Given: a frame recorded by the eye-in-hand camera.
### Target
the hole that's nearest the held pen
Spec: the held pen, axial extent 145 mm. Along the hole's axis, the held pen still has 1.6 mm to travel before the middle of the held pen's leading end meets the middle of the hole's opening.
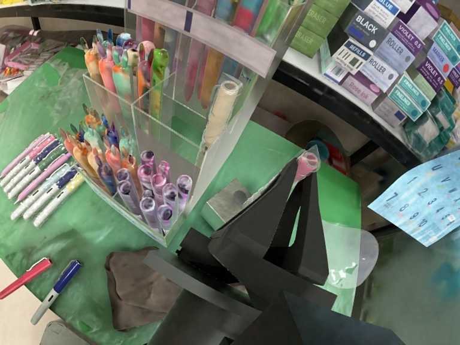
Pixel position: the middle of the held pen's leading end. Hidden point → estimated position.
(248, 207)

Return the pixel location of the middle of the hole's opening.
(239, 196)

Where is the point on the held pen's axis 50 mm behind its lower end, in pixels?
(263, 196)

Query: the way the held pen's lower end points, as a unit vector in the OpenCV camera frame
[-0.22, 0.37, 0.90]

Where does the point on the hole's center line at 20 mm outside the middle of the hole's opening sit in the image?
(245, 191)

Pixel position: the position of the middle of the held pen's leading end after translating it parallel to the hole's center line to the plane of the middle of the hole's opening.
(247, 207)

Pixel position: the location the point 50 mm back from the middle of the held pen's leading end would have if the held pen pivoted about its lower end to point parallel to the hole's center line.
(265, 193)

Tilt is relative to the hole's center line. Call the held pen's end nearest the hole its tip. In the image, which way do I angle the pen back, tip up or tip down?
Tip down

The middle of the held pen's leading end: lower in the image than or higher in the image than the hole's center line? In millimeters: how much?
lower, 13.5 mm

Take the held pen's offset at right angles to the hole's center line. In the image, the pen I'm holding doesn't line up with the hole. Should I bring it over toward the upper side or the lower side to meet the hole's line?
upper
